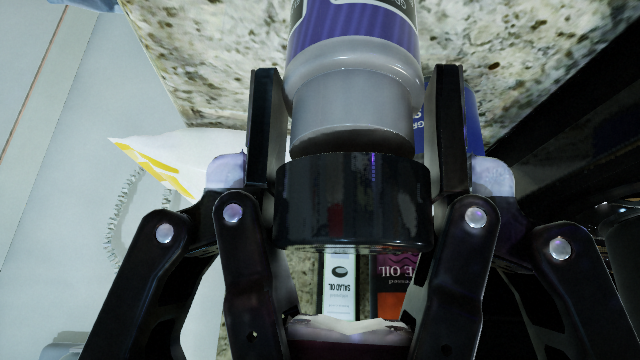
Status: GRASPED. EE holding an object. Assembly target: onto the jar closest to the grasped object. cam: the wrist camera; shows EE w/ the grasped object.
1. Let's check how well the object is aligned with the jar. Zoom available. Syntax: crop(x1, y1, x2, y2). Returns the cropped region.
crop(260, 70, 470, 280)
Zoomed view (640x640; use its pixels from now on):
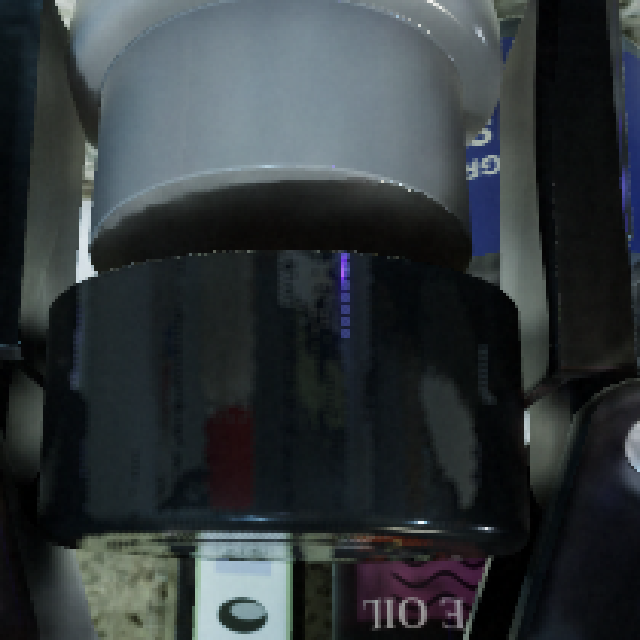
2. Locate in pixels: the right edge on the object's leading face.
(513, 325)
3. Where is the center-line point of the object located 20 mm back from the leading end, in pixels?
(278, 533)
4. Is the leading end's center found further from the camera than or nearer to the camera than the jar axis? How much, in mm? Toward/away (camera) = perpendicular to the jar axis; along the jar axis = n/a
Nearer, 2.3 mm
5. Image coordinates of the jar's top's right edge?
(472, 267)
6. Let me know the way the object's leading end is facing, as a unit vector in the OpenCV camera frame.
[0.02, -0.97, 0.25]
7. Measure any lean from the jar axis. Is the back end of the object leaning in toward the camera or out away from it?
away
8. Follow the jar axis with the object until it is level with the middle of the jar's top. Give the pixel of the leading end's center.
(279, 257)
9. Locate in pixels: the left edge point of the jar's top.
(89, 267)
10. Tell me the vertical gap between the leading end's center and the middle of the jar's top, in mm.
7.4 mm
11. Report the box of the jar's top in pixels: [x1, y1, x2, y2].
[88, 167, 474, 339]
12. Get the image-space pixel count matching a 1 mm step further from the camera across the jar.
4.3
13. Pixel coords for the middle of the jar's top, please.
(277, 267)
